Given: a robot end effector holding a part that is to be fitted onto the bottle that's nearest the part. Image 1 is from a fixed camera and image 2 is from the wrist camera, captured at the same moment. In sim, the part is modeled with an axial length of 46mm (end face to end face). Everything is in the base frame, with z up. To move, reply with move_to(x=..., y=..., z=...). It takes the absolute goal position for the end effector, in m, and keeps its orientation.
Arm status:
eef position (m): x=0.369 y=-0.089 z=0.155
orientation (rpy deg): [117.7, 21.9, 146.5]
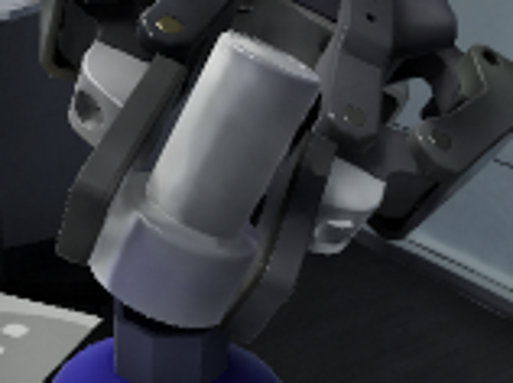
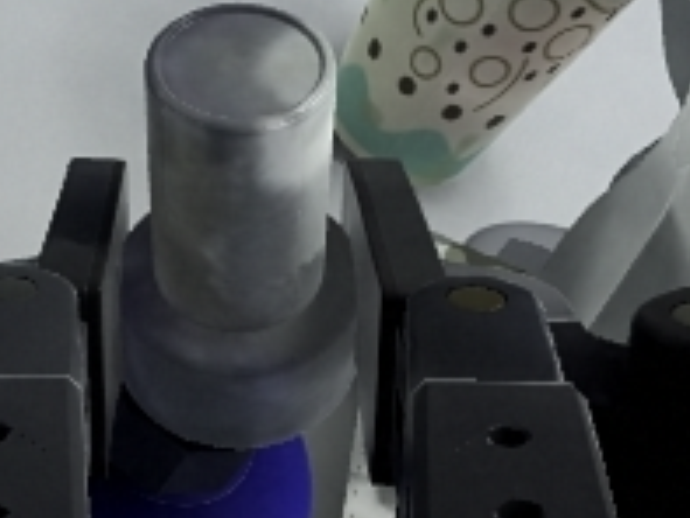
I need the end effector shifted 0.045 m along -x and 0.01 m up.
move_to(x=0.324, y=-0.089, z=0.165)
